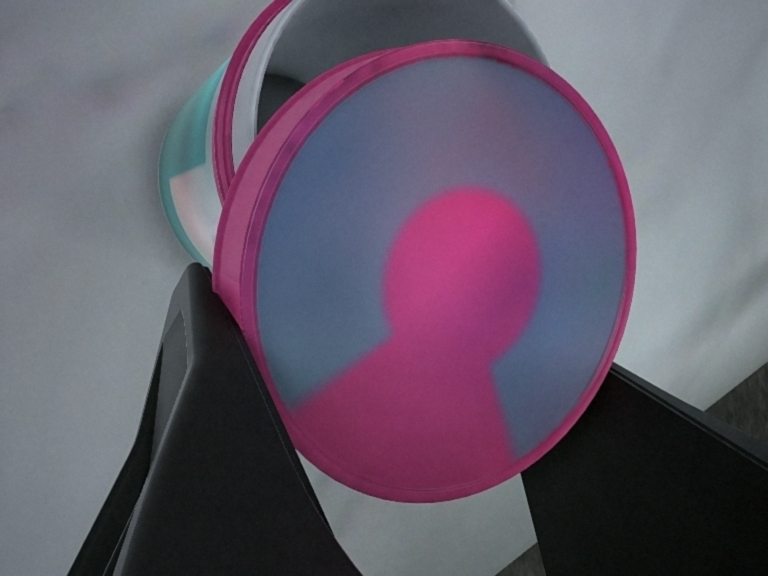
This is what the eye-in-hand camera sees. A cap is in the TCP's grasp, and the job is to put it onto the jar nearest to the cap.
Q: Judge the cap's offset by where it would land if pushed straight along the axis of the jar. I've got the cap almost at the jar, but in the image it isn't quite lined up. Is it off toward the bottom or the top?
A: bottom
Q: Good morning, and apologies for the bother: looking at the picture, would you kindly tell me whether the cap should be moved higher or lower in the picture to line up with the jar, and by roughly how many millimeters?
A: Higher, by 22.1 mm
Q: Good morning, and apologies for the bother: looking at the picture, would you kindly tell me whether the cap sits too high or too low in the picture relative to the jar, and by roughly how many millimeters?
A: Too low, by 22.1 mm
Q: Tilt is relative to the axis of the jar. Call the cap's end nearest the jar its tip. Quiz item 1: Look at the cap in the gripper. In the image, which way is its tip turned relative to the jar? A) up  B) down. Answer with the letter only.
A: A
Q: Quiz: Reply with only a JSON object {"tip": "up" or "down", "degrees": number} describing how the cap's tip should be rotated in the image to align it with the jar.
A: {"tip": "down", "degrees": 5}
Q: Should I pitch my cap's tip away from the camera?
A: No.
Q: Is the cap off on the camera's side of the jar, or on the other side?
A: the camera's side
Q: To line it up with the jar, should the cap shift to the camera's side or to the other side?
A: the other side
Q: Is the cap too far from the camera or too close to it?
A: Too close to the camera, by 8.2 mm.
